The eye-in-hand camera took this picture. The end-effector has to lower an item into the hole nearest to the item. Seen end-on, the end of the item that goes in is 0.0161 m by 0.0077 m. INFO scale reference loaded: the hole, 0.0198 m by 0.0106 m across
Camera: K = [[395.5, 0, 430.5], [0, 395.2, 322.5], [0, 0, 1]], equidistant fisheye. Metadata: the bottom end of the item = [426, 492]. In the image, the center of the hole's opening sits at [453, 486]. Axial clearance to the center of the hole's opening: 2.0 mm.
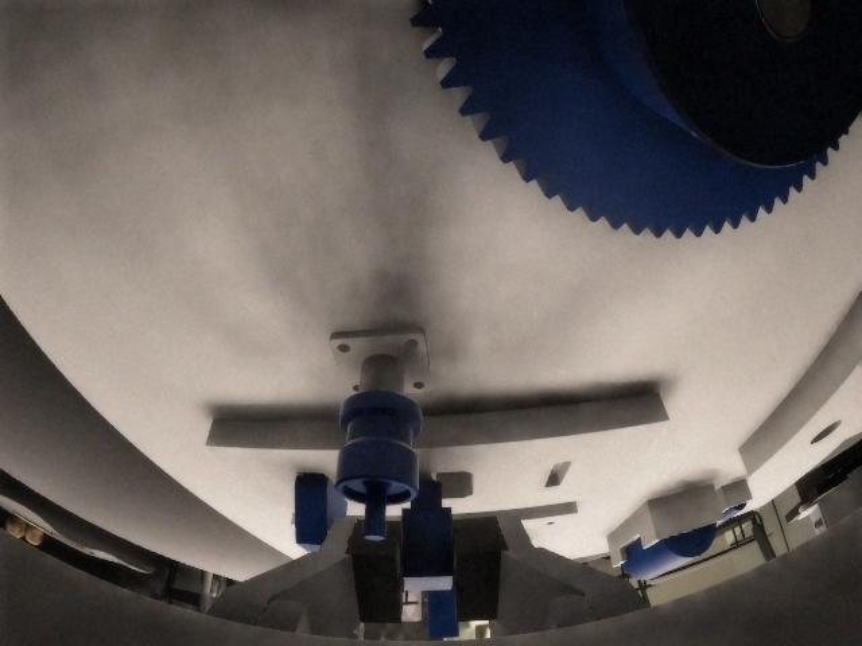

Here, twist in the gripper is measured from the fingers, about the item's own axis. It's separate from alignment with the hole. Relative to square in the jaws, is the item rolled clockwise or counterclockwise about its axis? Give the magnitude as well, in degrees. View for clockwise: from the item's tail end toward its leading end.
Clockwise, 1°
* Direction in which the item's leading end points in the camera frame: [-0.02, -0.68, 0.73]
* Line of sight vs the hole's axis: 68°
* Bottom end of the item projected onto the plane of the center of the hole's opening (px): [426, 485]
